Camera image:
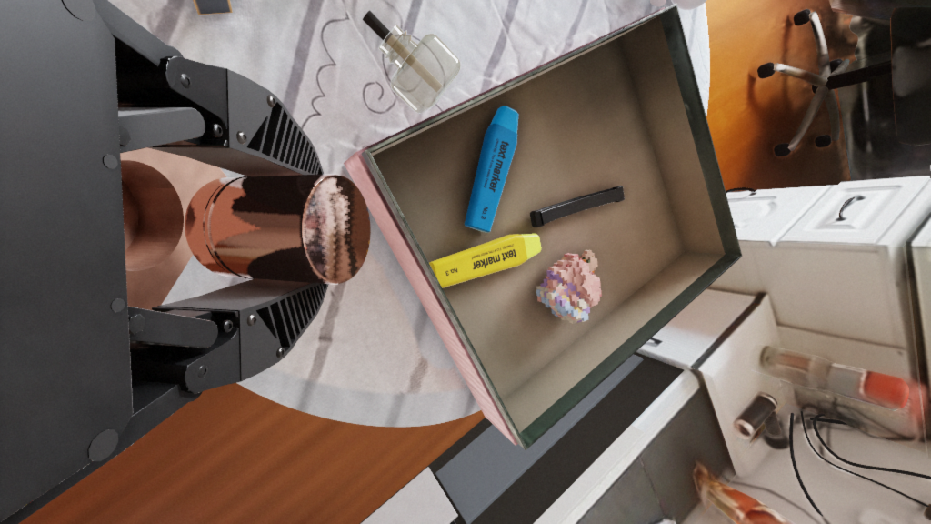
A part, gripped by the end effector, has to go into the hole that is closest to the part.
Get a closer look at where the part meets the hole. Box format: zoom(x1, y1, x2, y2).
zoom(0, 80, 400, 480)
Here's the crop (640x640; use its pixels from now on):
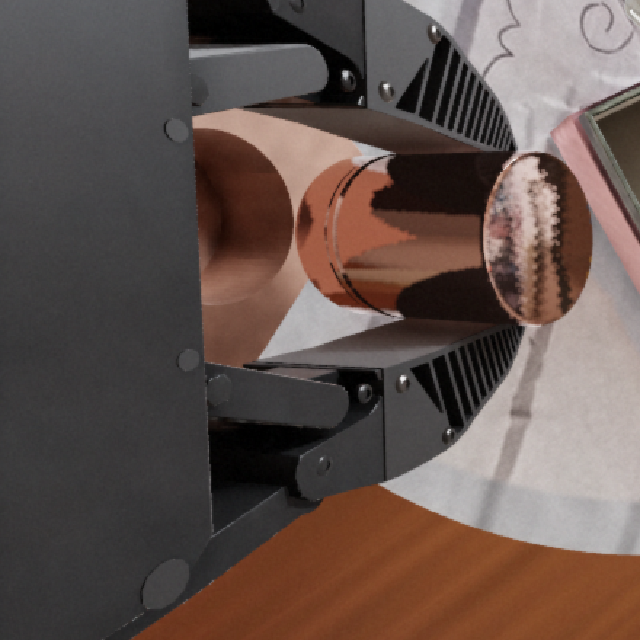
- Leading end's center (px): (371, 236)
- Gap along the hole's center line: 32.0 mm
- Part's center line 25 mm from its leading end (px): (443, 237)
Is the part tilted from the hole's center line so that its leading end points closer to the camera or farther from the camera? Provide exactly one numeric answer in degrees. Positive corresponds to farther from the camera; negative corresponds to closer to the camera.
11
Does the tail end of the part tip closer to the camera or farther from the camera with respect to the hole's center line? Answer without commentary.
Closer
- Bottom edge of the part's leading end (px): (372, 313)
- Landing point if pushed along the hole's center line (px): (267, 231)
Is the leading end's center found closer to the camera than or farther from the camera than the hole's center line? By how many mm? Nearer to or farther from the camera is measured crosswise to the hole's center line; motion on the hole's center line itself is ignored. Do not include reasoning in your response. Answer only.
13.9 mm farther
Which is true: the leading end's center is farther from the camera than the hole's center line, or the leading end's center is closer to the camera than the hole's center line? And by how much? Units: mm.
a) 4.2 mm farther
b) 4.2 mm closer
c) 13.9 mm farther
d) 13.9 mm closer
c
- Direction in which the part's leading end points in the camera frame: [-0.95, -0.04, 0.32]
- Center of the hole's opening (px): (219, 218)
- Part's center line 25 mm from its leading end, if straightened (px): (456, 239)
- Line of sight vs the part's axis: 40 degrees
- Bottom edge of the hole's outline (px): (220, 304)
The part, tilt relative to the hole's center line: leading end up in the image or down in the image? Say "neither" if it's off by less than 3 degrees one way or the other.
neither
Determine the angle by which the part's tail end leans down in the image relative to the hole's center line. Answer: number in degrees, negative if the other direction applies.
-1
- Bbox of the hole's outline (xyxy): [120, 128, 293, 305]
